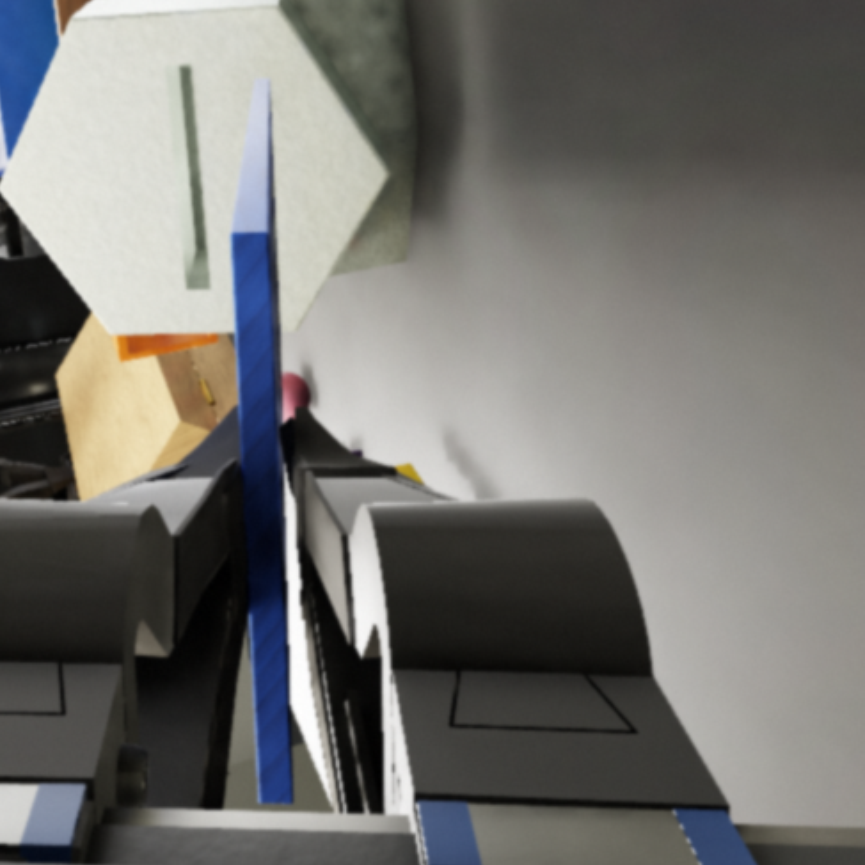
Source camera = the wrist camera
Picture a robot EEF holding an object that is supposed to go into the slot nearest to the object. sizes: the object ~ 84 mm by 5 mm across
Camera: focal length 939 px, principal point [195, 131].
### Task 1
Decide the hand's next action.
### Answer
Tilt the object's back end 9 degrees farther from the camera, pivoting on its leading end. Shift the object 29 mm left and 9 mm farther from the camera. Then push it straight in.
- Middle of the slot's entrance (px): [188, 181]
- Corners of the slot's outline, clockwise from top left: [164, 65], [191, 64], [210, 289], [186, 289]
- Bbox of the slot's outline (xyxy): [164, 64, 210, 289]
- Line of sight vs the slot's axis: 22 degrees
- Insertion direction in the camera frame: [0.11, -0.31, 0.94]
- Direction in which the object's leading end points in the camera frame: [0.08, -0.16, 0.98]
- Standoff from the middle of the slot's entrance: 25 mm
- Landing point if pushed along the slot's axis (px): [270, 175]
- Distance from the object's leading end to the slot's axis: 30 mm
